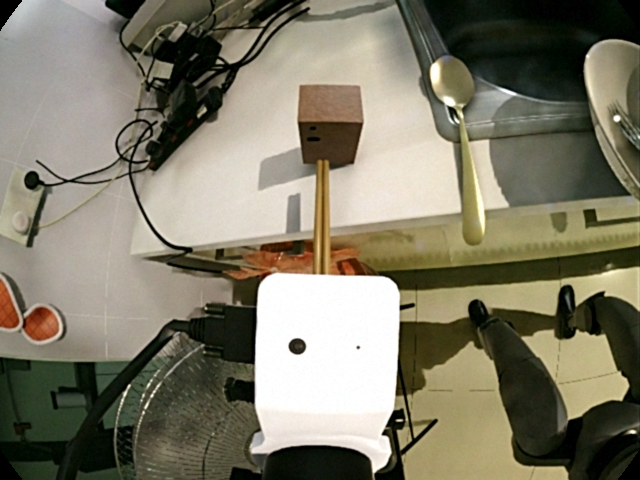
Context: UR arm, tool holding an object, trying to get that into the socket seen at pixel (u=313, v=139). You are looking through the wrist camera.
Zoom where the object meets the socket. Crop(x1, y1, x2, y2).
crop(270, 110, 370, 210)
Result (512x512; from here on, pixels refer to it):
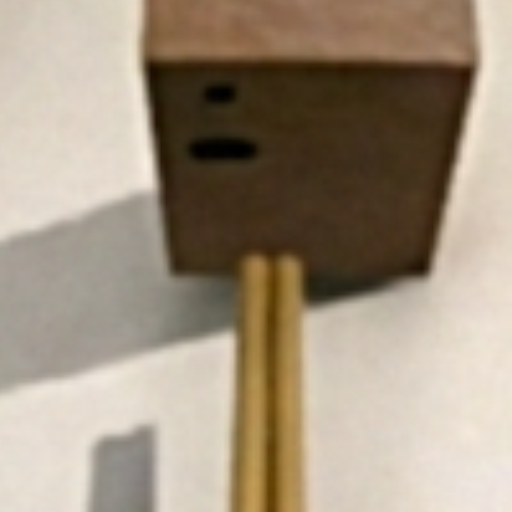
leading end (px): [270, 262]
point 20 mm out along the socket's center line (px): [221, 250]
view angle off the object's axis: 62°
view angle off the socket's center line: 56°
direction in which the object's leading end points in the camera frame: [0.01, -0.98, 0.19]
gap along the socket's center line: 16.8 mm
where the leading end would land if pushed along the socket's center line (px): [270, 181]
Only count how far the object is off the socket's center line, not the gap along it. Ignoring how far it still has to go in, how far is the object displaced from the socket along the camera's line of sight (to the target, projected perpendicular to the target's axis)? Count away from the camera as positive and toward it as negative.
+9.7 mm
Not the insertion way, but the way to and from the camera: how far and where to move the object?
9.7 mm closer to the camera
